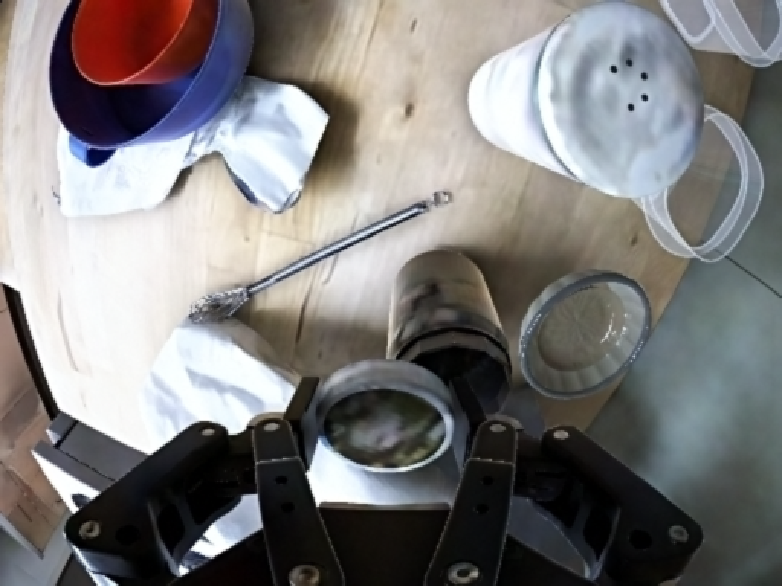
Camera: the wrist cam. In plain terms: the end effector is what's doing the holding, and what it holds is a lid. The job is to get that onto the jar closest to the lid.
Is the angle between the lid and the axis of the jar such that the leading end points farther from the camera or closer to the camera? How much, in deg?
Closer, 0.6°
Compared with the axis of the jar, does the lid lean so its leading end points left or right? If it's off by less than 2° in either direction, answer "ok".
ok
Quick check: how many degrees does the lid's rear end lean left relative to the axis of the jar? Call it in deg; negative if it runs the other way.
-1.1
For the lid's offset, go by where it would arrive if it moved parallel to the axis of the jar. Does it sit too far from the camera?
Yes.
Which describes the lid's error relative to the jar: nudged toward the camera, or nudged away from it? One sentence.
It's nudged away from the camera.
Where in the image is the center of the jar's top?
(453, 393)
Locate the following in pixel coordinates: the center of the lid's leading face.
(385, 411)
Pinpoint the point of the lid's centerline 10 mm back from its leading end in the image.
(384, 429)
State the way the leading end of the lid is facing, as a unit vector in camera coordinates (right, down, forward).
[0.02, -0.47, 0.88]
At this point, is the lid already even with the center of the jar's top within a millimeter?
No
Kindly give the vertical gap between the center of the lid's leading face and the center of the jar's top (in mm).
3.4 mm
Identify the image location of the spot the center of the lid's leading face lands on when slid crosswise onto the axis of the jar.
(454, 399)
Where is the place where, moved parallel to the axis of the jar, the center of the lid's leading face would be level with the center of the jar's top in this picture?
(385, 405)
